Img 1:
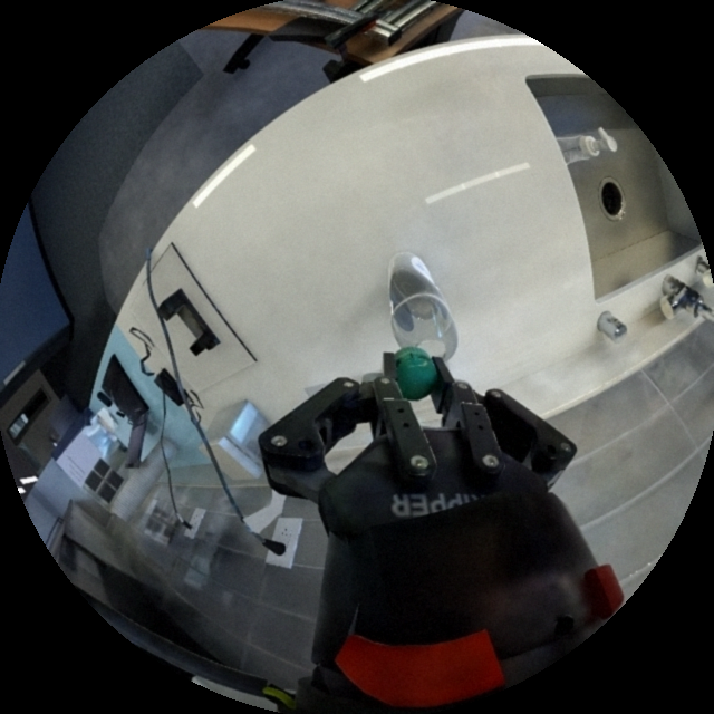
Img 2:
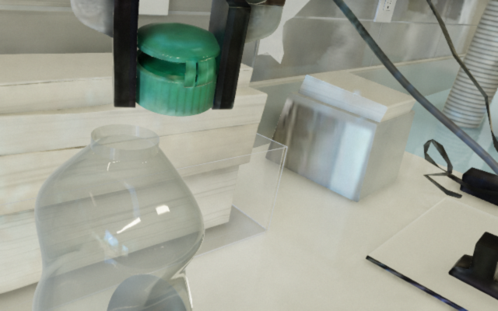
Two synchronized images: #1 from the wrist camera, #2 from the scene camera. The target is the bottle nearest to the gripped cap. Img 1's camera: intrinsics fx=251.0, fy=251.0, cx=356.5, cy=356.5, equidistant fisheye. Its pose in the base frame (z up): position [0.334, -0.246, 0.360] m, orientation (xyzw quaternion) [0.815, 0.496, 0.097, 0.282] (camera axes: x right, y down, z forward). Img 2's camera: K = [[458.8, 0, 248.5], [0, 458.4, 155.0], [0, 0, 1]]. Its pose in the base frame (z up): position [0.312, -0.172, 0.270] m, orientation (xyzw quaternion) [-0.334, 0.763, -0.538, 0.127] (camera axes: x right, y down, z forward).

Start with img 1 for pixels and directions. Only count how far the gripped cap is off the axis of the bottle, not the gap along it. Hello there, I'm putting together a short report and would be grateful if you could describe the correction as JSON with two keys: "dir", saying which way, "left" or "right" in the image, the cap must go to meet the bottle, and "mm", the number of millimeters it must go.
{"dir": "right", "mm": 15}

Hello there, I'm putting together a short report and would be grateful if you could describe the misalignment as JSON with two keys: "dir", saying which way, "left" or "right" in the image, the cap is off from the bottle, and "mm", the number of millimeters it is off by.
{"dir": "left", "mm": 15}

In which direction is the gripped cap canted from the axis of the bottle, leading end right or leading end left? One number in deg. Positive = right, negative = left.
-7

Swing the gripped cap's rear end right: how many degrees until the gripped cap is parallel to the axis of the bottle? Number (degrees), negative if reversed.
-7

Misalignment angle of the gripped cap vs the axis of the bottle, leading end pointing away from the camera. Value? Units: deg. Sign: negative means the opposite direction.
11
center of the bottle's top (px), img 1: [429, 350]
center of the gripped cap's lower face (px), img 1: [410, 367]
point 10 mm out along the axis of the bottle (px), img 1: [431, 358]
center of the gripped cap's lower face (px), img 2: [173, 93]
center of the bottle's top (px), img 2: [125, 147]
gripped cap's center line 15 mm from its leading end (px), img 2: [177, 54]
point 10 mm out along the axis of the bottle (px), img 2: [126, 120]
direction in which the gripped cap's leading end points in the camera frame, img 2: [-0.17, 0.79, 0.58]
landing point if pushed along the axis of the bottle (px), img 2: [168, 146]
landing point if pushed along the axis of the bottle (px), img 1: [409, 350]

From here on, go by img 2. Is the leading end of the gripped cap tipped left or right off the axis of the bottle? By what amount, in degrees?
1° right

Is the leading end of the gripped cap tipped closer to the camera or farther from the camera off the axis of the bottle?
farther

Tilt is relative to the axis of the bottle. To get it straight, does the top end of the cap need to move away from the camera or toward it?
Away
